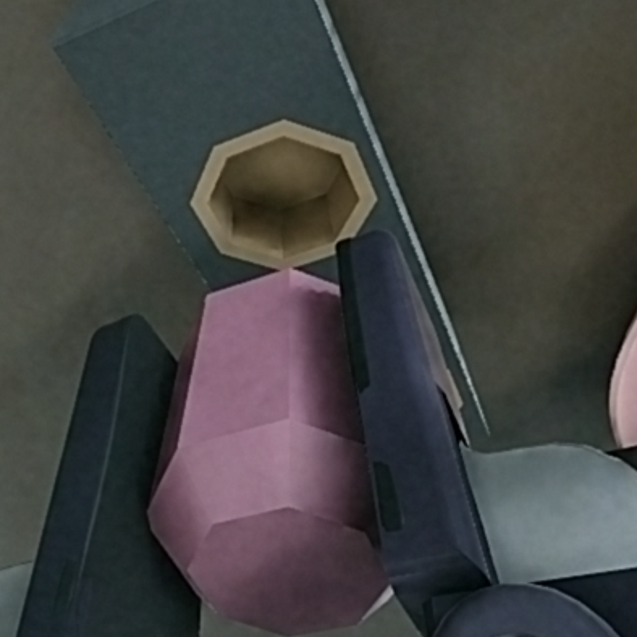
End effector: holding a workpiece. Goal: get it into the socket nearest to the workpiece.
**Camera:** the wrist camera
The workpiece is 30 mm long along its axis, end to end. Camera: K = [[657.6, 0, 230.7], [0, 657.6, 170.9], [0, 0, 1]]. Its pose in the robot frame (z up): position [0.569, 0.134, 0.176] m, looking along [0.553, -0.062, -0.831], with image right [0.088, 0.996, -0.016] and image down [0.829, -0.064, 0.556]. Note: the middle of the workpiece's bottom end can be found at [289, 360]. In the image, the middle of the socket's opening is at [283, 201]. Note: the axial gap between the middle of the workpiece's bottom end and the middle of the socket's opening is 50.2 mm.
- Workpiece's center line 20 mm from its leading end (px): [288, 486]
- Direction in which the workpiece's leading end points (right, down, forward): [0.08, -0.43, 0.90]
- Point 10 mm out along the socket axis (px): [285, 231]
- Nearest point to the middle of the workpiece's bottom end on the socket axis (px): [300, 407]
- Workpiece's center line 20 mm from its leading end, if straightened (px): [299, 502]
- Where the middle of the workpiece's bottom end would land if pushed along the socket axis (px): [274, 160]
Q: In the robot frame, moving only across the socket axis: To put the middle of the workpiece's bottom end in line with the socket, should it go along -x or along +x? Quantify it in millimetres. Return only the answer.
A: 10 mm +x
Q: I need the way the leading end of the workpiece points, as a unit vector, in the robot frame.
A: [0.15, 0.06, -0.99]
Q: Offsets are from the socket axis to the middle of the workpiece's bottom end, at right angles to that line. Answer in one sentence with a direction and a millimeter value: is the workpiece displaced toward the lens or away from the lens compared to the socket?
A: It is displaced 10 mm toward the lens.
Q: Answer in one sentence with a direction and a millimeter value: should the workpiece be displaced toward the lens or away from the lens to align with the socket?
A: It should be displaced 10 mm away from the lens.
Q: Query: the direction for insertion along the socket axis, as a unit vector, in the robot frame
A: [0.00, 0.00, -1.00]
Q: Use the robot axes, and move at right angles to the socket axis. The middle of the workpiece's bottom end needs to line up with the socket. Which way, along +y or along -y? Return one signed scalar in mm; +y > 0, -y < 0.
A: 1
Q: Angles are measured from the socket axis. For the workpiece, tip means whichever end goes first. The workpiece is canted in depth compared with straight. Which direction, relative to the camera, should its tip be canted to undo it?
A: Toward the camera
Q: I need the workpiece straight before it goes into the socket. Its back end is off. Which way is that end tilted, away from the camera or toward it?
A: Toward the camera.
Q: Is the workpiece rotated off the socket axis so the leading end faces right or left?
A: Right
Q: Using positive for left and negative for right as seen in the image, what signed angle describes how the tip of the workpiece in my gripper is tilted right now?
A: -3°
